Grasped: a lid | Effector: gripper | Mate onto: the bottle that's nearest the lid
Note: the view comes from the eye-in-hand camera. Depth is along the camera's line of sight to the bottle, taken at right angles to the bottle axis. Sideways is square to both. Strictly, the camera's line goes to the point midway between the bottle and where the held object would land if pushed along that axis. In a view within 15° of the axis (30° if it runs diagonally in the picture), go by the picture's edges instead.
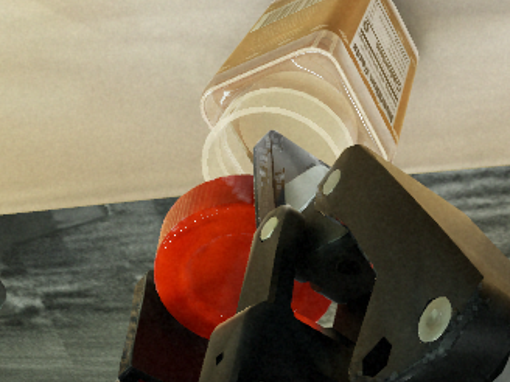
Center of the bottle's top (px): (273, 174)
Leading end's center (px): (247, 247)
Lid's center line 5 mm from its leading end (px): (247, 259)
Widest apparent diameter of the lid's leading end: 175 px
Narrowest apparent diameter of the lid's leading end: 139 px
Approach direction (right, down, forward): [0.30, -0.55, 0.78]
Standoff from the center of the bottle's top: 8 mm
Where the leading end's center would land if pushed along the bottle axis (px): (255, 230)
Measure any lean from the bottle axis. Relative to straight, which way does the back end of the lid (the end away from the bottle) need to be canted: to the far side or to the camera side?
Far side
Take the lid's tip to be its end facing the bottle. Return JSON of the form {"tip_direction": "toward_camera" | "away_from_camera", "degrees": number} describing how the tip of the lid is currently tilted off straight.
{"tip_direction": "away_from_camera", "degrees": 6}
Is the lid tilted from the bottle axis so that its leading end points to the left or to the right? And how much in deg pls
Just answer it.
13° left
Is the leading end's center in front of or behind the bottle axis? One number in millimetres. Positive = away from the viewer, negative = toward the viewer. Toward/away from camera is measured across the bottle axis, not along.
18
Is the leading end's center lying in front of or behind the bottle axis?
Behind
